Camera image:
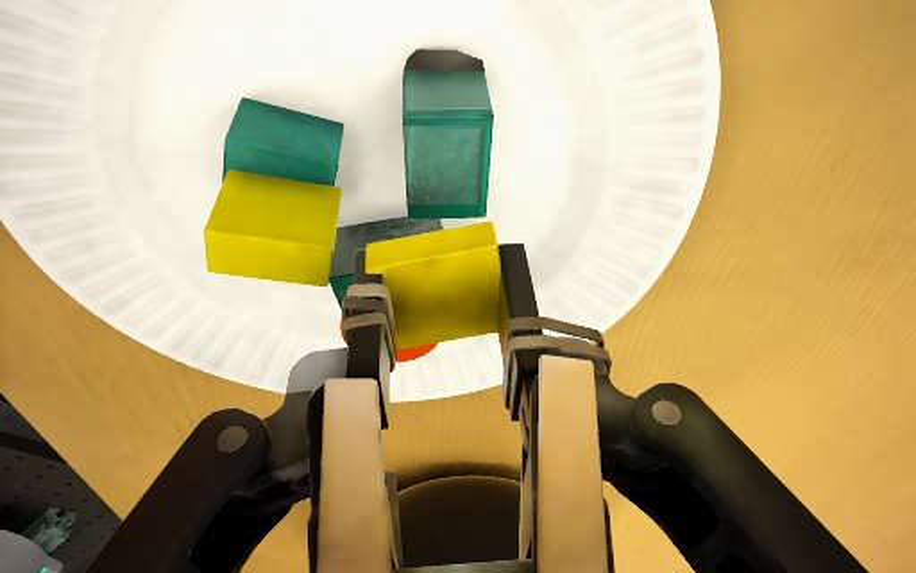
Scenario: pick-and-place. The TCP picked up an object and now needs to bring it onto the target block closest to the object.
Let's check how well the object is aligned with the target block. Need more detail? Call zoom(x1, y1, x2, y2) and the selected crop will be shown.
zoom(240, 70, 610, 440)
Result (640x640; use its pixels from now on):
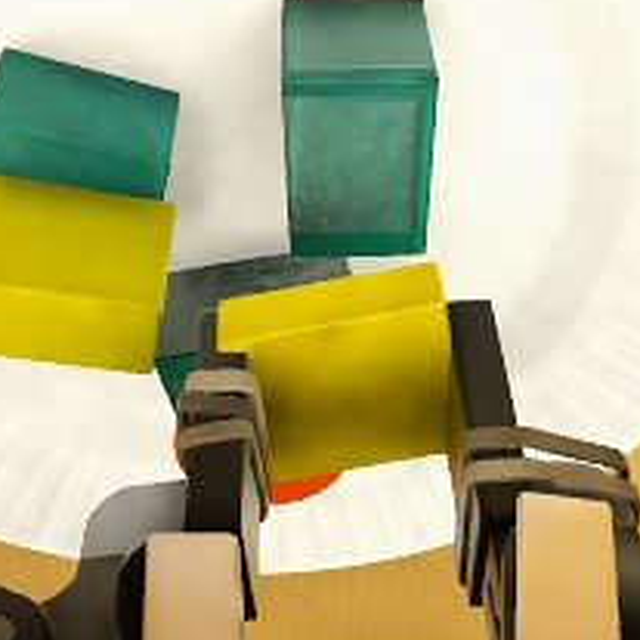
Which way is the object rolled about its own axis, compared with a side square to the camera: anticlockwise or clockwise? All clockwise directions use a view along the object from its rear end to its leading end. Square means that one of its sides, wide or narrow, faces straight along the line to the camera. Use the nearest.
Anticlockwise
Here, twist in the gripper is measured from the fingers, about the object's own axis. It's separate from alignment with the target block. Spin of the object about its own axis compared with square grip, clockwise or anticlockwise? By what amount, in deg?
10 degrees anticlockwise
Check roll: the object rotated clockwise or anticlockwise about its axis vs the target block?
Anticlockwise
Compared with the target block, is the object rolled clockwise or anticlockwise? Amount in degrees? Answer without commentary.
12 degrees anticlockwise
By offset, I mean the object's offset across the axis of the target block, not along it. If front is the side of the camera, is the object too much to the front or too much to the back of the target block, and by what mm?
Too much to the back, 9.9 mm.
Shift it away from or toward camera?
Toward
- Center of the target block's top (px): (359, 176)
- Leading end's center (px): (349, 355)
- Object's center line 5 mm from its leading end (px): (351, 379)
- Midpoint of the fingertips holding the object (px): (348, 352)
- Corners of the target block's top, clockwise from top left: (280, 79), (440, 77), (427, 258), (290, 261)
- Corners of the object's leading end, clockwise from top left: (217, 298), (437, 257), (463, 404), (275, 438)
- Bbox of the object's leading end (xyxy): [217, 257, 463, 438]
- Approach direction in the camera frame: [-0.06, -0.72, 0.69]
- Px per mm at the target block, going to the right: 6.1
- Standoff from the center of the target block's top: 31.5 mm
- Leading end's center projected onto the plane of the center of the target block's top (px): (341, 226)
